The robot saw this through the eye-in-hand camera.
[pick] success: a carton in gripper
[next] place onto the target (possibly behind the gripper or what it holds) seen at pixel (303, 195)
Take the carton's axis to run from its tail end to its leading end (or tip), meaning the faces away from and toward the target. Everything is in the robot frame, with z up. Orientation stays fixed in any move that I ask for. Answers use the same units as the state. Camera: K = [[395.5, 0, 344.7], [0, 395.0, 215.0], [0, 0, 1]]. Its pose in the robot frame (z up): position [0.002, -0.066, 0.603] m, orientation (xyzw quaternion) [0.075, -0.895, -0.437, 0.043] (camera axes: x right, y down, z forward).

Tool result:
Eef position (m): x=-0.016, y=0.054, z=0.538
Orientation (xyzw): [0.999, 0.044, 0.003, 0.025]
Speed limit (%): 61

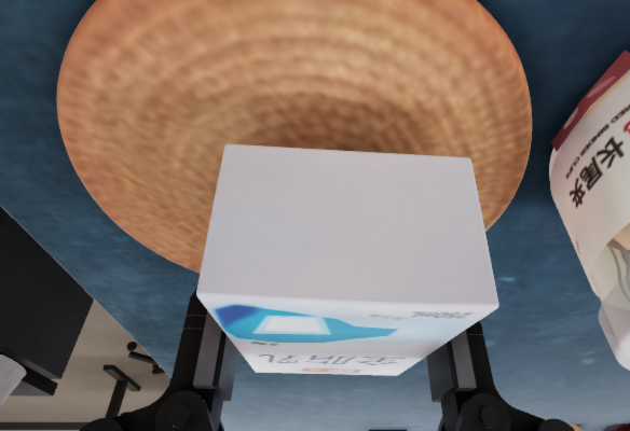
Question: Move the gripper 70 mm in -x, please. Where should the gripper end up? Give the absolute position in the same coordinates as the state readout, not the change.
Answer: x=-0.086, y=0.054, z=0.538
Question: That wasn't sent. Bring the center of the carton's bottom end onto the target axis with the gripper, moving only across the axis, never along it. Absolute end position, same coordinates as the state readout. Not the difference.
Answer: x=-0.002, y=0.041, z=0.538
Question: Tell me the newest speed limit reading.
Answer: 61%
